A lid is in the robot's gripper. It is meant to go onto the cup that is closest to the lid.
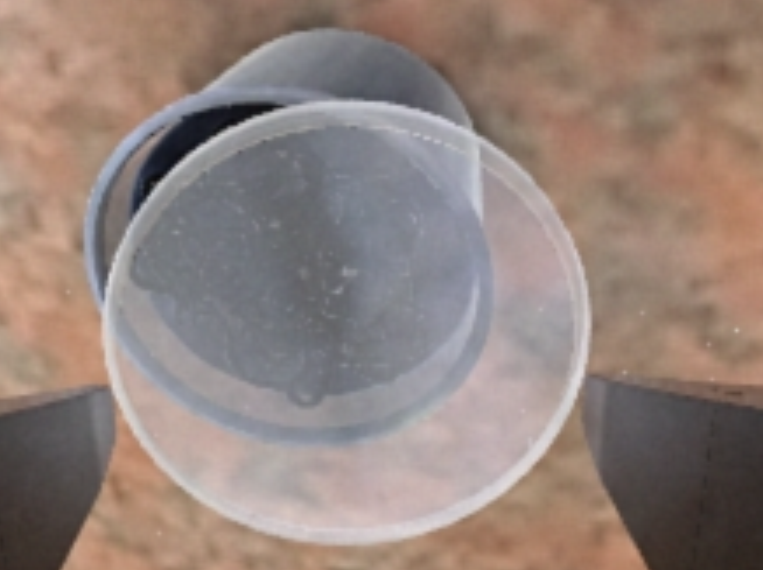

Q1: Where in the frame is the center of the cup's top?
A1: (278, 289)
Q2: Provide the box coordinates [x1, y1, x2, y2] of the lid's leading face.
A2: [109, 101, 584, 528]
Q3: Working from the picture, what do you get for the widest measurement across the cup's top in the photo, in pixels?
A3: 422 px
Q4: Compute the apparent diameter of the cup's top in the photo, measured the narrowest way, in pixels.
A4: 346 px
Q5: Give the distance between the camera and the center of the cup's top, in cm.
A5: 18.8 cm
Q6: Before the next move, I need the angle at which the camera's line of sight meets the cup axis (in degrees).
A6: 35 degrees
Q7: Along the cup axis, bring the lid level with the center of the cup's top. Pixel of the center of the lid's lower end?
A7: (360, 295)
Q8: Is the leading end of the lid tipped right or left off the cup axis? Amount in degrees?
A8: Left, 7 degrees
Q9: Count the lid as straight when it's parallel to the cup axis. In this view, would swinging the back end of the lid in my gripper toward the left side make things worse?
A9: No
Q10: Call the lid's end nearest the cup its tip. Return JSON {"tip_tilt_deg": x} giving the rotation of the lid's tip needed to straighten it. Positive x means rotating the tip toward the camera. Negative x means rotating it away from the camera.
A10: {"tip_tilt_deg": 13}
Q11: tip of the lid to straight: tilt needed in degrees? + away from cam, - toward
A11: -13°
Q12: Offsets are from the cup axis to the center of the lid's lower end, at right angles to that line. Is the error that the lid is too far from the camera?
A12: No
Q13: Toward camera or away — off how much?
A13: 5.6 mm toward the camera.
